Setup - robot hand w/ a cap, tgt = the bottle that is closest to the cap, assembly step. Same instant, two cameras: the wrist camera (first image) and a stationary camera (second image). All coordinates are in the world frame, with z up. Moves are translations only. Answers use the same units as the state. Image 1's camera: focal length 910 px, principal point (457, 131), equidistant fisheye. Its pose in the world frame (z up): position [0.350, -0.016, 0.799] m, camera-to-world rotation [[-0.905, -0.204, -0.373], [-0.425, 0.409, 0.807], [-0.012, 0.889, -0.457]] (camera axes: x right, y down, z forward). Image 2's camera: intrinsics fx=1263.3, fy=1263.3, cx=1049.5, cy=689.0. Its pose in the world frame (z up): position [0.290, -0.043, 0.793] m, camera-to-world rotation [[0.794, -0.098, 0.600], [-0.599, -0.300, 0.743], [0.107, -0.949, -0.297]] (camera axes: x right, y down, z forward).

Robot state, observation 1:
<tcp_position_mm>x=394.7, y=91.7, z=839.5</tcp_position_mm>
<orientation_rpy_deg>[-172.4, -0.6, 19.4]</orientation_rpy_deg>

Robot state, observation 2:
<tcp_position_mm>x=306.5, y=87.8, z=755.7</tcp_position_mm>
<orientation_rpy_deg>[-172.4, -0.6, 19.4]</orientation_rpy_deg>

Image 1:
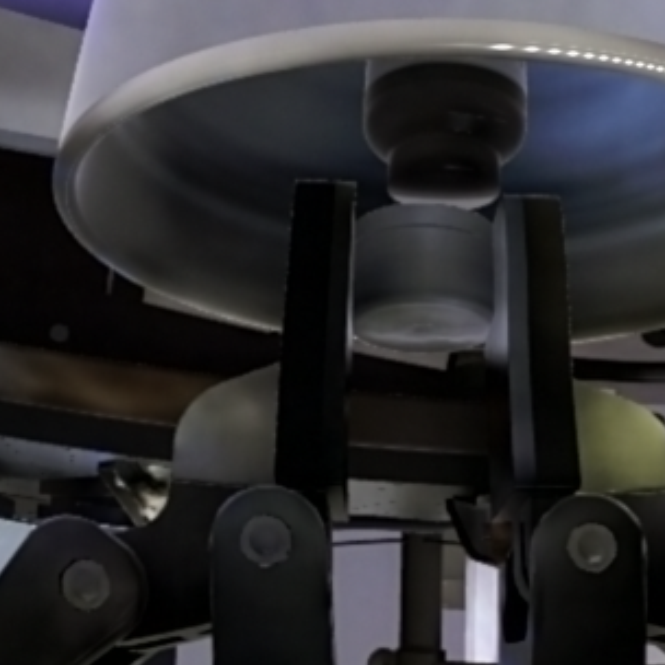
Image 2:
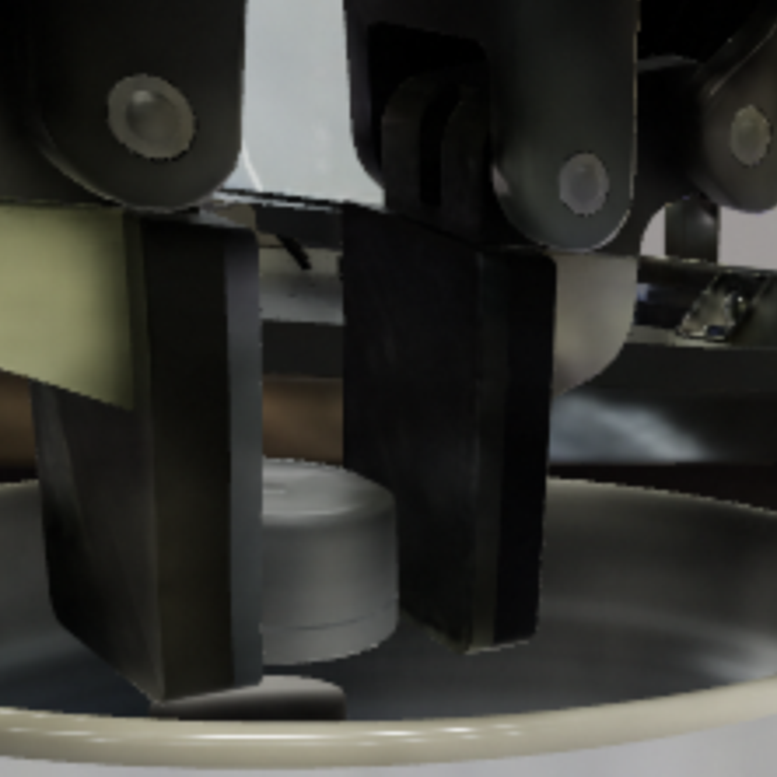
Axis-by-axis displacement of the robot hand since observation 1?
x=-88.2, y=-3.9, z=-83.8
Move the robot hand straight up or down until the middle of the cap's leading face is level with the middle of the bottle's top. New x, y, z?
x=306.5, y=87.8, z=748.3
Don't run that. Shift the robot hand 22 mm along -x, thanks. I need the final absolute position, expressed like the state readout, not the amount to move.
x=284.5, y=87.8, z=755.7
